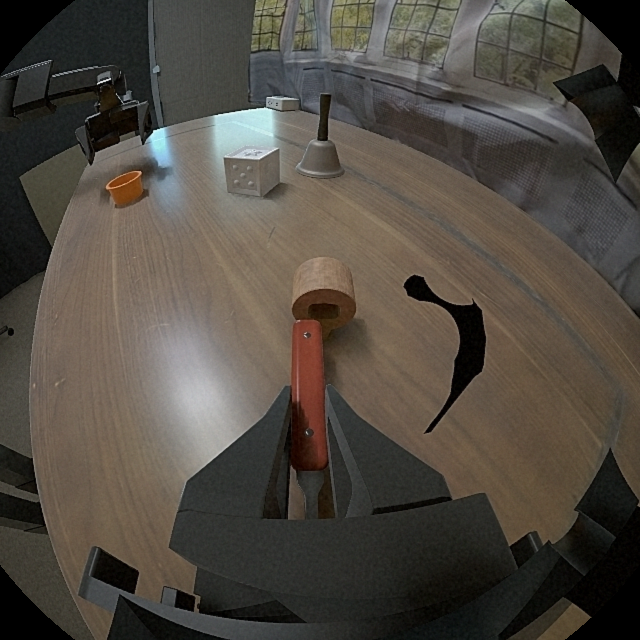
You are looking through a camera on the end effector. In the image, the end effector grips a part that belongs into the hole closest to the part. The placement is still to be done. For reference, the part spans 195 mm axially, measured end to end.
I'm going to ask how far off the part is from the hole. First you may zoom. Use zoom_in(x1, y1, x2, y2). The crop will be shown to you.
zoom_in(200, 260, 370, 430)
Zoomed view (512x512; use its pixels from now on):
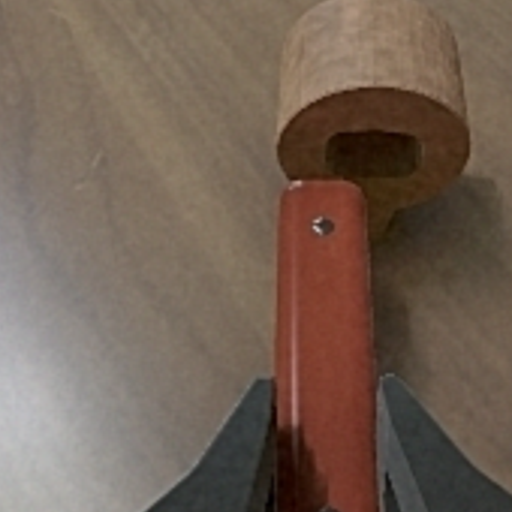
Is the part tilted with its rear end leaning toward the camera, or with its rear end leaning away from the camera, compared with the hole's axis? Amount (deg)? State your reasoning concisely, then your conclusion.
If it were straight, the part would be seen about 52° from end-on
It's seen about 49° from end-on
Its rear end leans 52 - 49 = 3° toward the camera, so its leading end points away from the camera
Answer: 3° toward
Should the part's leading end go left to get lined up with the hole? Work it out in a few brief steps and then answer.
Leading end at (322,189), hole at (373,154)
Gap along the axis ≈ 6.4 mm
Pushed straight in, it lands at (322,164)
Its miss has a component of 51.4 px left
Scale that way ≈ 4.89 px/mm
Offset = 51.4 / 4.89 = 10.5 mm
Answer: no
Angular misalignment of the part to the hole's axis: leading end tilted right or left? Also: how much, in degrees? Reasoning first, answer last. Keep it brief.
Leading end at (322,189)
50 mm back along its center line: (324,416)
If it were straight, that would be at (319,422)
The difference has a component of 6.1 px right
At about 5.97 px/mm, that's 6.1 / 5.97 = 1.0 mm
Its rear end leans asin(1.0 / 50) = 1° that way, so its leading end points left
Answer: 1° left
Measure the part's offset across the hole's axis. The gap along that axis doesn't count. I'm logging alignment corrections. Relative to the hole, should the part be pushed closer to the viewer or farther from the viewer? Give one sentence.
It should be pushed closer to the viewer.
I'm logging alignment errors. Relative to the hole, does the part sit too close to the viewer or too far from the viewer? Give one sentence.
It sits too far from the viewer.
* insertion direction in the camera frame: [-0.02, -0.78, 0.62]
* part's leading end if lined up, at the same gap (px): (374,179)
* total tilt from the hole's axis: 3°
